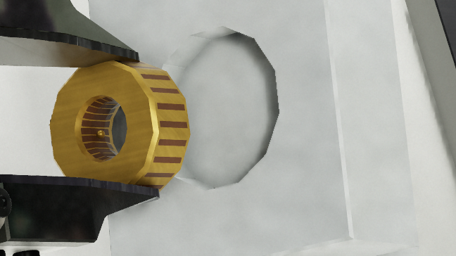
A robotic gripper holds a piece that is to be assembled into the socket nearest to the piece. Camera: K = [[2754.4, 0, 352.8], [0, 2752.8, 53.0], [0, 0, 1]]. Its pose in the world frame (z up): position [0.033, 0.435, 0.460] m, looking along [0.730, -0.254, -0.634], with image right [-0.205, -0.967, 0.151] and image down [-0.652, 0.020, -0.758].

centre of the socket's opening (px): [213, 108]
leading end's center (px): [137, 130]
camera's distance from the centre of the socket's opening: 56.9 cm
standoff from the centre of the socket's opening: 6.4 mm
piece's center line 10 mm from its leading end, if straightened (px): [105, 125]
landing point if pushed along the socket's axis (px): [157, 133]
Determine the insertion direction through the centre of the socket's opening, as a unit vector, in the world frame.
[0.39, -0.77, -0.51]
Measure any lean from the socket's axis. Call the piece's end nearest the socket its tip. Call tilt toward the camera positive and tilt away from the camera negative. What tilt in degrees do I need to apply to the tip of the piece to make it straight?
+2.4°
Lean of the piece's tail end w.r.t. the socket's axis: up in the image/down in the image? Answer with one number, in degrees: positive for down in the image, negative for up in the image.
3.7
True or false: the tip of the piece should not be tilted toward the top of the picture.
True
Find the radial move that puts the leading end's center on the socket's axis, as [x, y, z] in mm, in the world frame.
[-4.9, -9.9, 11.1]
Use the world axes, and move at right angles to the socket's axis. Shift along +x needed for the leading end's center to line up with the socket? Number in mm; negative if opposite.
-4.9
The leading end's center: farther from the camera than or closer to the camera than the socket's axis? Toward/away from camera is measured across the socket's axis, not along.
farther
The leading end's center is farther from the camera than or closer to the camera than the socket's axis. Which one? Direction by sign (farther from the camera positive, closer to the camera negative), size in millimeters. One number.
14.1
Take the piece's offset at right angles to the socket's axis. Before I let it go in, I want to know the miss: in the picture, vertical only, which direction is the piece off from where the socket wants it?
Down
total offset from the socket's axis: 15.7 mm
